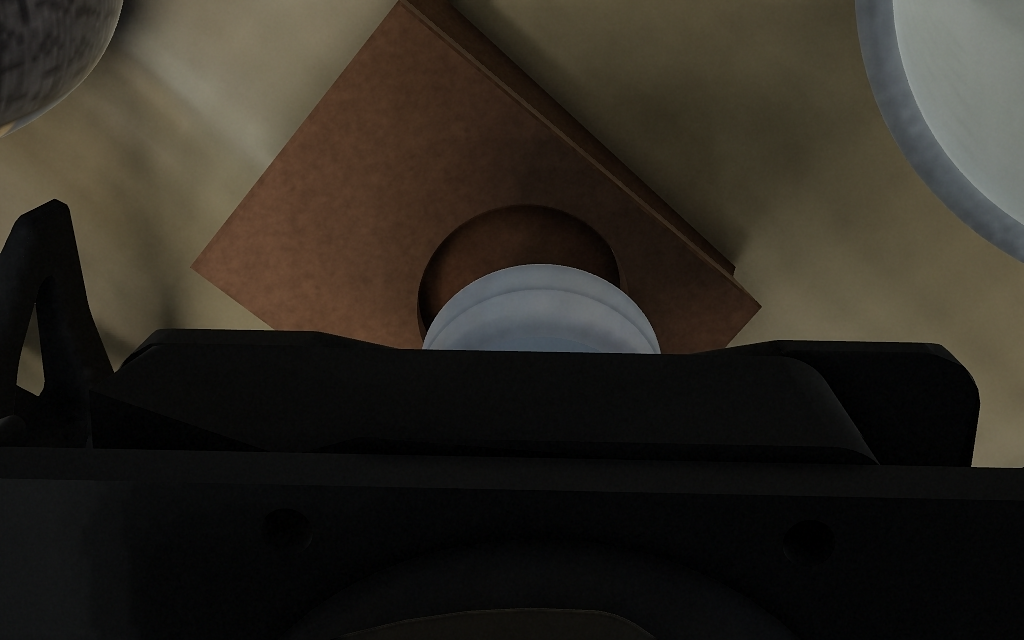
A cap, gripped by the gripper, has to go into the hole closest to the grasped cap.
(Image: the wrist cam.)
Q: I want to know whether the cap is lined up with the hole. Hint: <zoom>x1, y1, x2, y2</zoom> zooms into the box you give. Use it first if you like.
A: <zoom>370, 70, 870, 570</zoom>
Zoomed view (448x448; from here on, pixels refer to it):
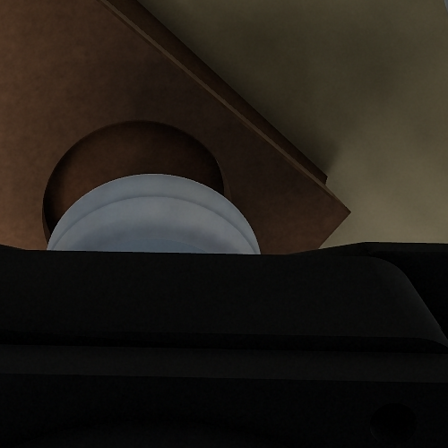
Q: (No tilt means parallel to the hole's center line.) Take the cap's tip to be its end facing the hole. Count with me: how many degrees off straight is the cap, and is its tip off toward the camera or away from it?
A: 9 degrees, toward the camera.
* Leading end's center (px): (152, 271)
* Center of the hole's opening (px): (137, 214)
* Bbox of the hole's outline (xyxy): [42, 121, 231, 302]
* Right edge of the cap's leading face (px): (260, 251)
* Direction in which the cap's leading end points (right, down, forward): [0.02, -0.45, 0.89]
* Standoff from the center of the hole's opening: 38.2 mm
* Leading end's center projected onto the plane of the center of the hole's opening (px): (139, 215)
